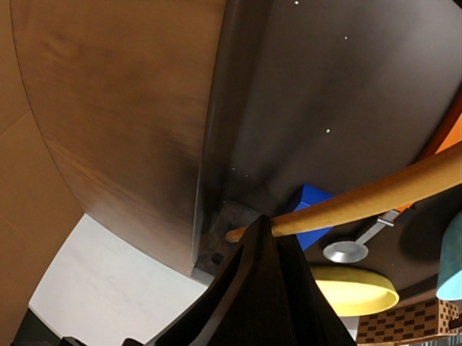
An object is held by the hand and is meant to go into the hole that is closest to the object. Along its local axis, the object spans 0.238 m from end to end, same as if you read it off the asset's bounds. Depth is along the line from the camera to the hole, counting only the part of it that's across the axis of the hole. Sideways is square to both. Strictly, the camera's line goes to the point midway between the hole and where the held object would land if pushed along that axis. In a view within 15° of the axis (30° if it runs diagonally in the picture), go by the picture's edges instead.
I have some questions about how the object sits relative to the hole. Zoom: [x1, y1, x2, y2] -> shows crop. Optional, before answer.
[170, 180, 270, 280]
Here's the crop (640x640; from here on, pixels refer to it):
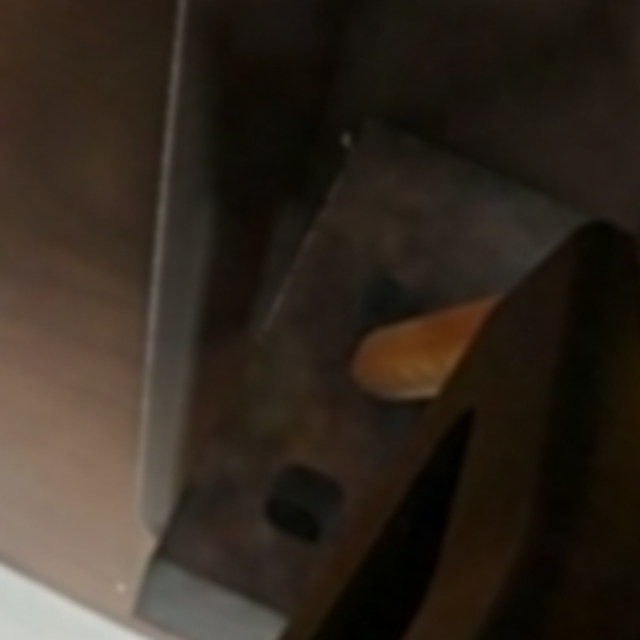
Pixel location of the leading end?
(382, 365)
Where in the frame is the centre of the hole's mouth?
(389, 311)
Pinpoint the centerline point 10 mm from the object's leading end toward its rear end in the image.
(410, 360)
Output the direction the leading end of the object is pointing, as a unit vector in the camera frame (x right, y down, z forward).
[-0.29, 0.35, 0.89]
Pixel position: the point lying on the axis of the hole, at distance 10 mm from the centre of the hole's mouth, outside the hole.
(410, 274)
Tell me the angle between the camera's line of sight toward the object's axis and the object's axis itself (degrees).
17
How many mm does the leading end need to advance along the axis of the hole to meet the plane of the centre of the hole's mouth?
2.2 mm
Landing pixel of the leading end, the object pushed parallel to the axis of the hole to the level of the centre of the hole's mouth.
(378, 372)
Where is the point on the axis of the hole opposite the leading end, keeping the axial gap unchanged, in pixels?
(394, 303)
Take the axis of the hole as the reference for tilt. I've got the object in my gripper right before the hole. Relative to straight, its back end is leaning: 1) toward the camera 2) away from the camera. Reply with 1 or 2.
1
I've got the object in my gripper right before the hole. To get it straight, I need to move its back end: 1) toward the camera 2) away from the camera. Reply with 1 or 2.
2
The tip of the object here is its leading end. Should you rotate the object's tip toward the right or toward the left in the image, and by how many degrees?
Toward the right, 12°
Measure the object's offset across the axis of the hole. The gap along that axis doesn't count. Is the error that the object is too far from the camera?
No
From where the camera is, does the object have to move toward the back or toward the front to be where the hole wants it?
back
